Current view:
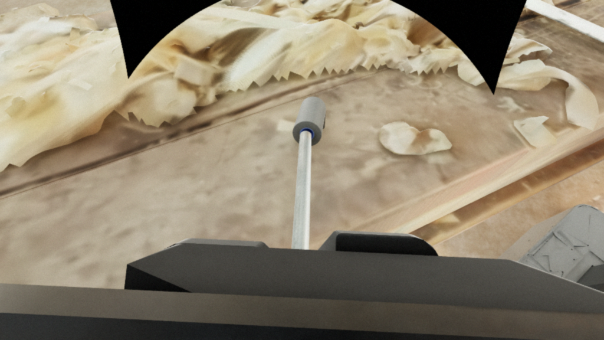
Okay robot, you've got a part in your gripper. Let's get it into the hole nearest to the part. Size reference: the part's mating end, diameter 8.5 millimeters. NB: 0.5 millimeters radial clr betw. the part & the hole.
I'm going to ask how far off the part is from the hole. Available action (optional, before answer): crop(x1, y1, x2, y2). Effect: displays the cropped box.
crop(250, 70, 350, 170)
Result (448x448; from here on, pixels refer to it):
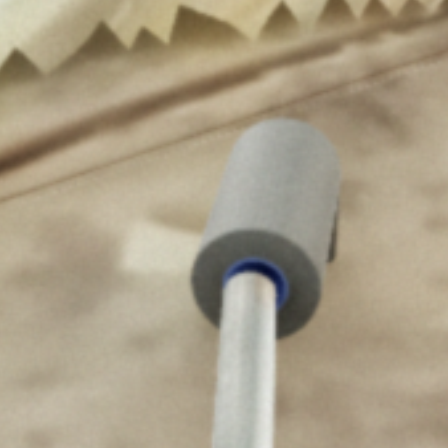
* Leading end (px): (249, 291)
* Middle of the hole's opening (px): (255, 287)
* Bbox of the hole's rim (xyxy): [226, 261, 284, 313]
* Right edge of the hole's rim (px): (284, 295)
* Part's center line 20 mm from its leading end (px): (245, 370)
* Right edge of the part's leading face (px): (275, 296)
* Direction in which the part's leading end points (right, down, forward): [0.04, -0.68, 0.73]
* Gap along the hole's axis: 1.7 mm
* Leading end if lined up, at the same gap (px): (254, 293)
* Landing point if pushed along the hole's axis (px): (251, 285)
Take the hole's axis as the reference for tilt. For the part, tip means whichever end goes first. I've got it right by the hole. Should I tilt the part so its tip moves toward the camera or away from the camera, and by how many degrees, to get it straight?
Tip away from the camera, 2°
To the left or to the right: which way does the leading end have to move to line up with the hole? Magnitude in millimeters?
0.7 mm right
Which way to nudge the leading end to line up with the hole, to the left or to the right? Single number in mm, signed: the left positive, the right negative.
-0.7
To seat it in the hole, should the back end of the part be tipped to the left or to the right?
left
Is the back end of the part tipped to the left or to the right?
right
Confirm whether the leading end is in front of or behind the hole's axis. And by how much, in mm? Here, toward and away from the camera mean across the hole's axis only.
0.2 mm in front
